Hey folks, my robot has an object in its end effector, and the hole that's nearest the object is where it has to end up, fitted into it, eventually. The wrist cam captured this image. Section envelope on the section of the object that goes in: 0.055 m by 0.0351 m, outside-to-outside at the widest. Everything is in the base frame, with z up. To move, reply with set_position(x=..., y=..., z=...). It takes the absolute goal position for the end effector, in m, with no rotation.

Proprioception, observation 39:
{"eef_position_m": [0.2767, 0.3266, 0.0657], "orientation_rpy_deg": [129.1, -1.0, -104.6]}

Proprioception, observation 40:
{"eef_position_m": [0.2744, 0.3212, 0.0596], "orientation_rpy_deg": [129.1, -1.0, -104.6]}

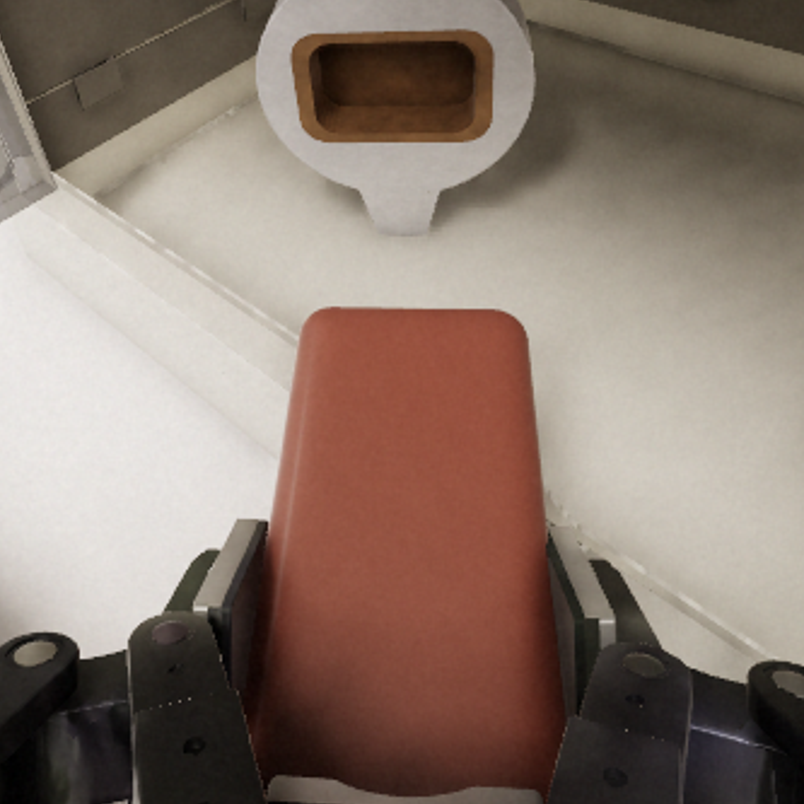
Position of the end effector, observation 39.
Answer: [0.2767, 0.3266, 0.0657]
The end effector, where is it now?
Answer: [0.2744, 0.3212, 0.0596]
